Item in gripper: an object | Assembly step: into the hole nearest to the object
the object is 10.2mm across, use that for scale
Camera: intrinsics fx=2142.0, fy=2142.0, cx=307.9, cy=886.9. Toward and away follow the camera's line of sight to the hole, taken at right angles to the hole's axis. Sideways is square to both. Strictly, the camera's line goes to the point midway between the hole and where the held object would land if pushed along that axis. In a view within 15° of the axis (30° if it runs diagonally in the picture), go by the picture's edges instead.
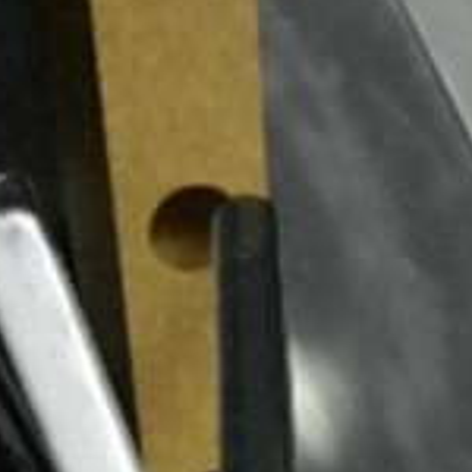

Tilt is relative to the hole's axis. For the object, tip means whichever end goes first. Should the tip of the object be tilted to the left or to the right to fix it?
The tip should be tilted to the left.
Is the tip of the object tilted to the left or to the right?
The tip is tilted to the right.
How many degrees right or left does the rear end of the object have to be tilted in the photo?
13° right.
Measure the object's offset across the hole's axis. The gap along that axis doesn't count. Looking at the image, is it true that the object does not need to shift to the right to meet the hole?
Yes
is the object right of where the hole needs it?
yes
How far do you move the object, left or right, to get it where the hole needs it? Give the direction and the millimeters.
7 mm left
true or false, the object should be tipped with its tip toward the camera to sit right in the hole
true
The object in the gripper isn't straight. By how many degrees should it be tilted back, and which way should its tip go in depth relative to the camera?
7°, tip toward the camera
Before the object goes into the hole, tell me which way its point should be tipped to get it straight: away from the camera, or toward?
Toward
